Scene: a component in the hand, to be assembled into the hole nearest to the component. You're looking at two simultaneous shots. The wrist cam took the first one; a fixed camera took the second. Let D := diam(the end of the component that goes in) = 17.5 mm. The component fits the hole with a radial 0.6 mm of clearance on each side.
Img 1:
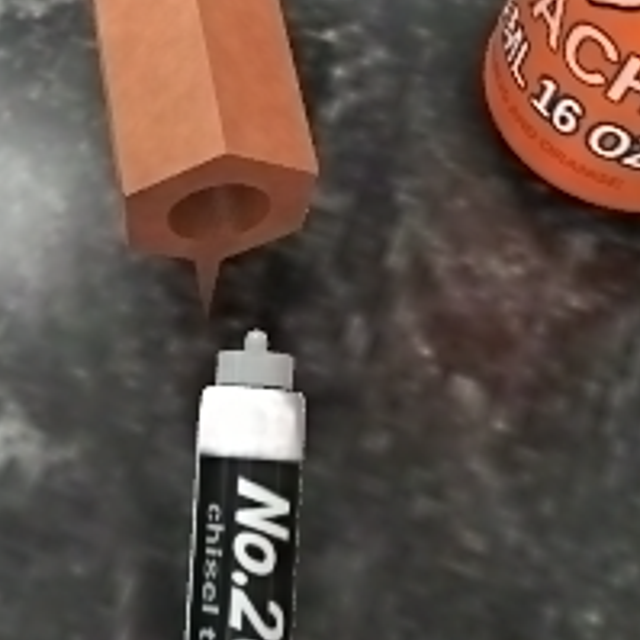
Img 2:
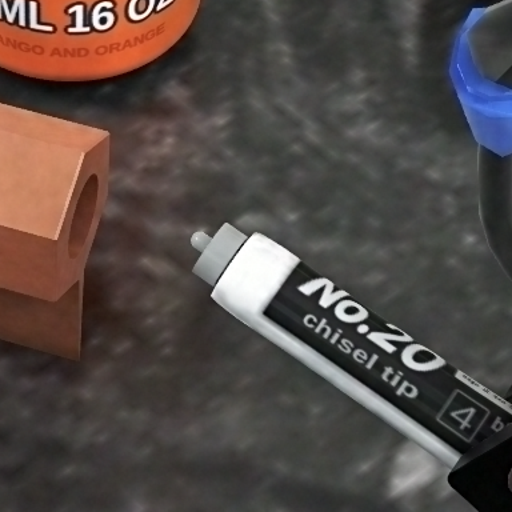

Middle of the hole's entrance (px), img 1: (219, 213)
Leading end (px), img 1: (257, 329)
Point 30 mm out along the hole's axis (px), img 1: (248, 371)
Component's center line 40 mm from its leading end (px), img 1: (242, 572)
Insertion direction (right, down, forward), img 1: [-0.15, -0.92, 0.37]
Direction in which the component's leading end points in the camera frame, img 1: [0.07, -0.99, 0.10]
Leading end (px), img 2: (192, 235)
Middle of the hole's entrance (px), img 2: (83, 216)
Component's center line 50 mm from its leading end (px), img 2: (392, 374)
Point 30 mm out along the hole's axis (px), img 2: (220, 254)
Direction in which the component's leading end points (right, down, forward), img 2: [-0.82, -0.57, 0.11]
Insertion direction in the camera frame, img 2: [-0.95, -0.25, 0.19]
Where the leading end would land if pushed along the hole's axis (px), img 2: (87, 207)
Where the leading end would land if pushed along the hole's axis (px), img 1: (234, 210)
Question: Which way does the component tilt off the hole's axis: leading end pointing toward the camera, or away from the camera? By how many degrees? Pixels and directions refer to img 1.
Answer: Toward, 15°
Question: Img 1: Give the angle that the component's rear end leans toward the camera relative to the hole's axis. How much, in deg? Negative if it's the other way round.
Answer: -15
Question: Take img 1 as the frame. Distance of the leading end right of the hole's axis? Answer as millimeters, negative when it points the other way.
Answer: 2.7
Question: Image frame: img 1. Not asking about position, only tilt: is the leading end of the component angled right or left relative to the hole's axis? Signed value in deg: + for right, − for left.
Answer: 14
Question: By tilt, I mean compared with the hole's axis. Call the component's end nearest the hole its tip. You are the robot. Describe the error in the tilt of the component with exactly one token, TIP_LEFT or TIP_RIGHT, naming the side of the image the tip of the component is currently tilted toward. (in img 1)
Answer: TIP_RIGHT
